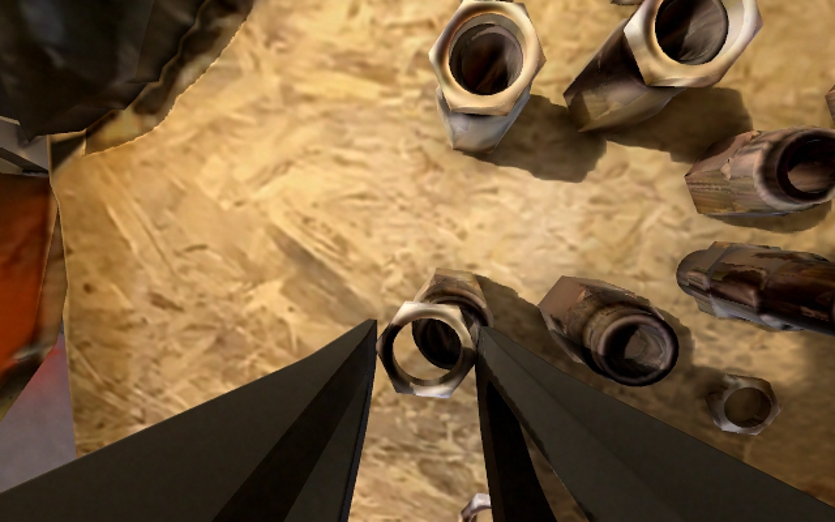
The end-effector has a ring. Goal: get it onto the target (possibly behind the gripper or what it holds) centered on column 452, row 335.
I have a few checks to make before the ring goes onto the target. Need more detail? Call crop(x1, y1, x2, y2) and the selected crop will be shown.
crop(320, 220, 550, 450)
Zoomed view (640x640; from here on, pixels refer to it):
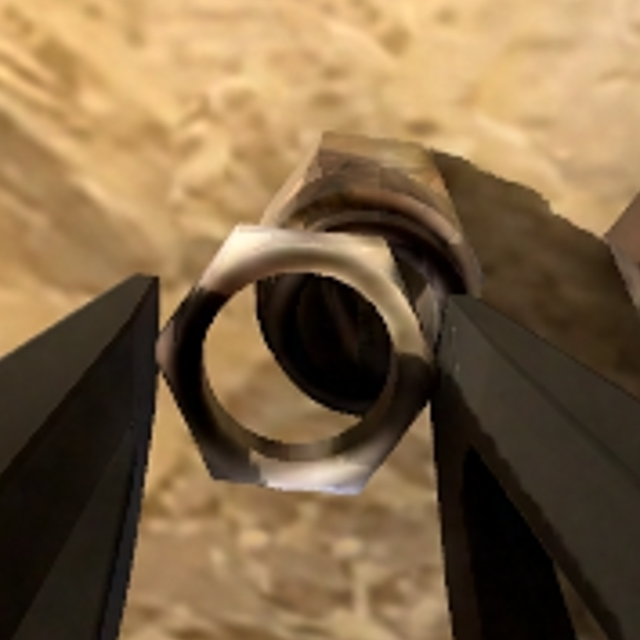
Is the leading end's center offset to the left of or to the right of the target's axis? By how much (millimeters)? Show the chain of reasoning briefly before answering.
Leading end at (297, 352), target at (367, 320)
Gap along the axis ≈ 2.8 mm
Pushed straight on, it lands at (299, 342)
Its miss has a component of 66.7 px to the left
Scale that way ≈ 9.62 px/mm
Offset = 66.7 / 9.62 = 6.9 mm
Answer: 6.9 mm left
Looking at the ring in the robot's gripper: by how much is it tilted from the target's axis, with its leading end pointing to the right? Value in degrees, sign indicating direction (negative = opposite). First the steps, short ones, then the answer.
Leading end at (297, 352)
10 mm back along its center line: (300, 393)
If it were straight, that would be at (291, 395)
The difference has a component of 9.6 px to the right
At about 11.05 px/mm, that's 9.6 / 11.05 = 0.9 mm
Its tail end leans asin(0.9 / 10) = 5° that way, so its leading end points to the left
Answer: -5
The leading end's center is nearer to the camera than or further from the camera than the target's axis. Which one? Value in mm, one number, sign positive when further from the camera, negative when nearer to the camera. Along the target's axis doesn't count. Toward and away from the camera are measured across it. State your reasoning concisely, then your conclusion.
Leading end at (297, 352), target at (367, 320)
Gap along the axis ≈ 2.8 mm
Pushed straight on, it lands at (299, 342)
Its miss has a component of 27.7 px further from the camera
Scale that way ≈ 9.29 px/mm
Offset = 27.7 / 9.29 = 3.0 mm
Answer: 3.0
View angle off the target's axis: 20 degrees
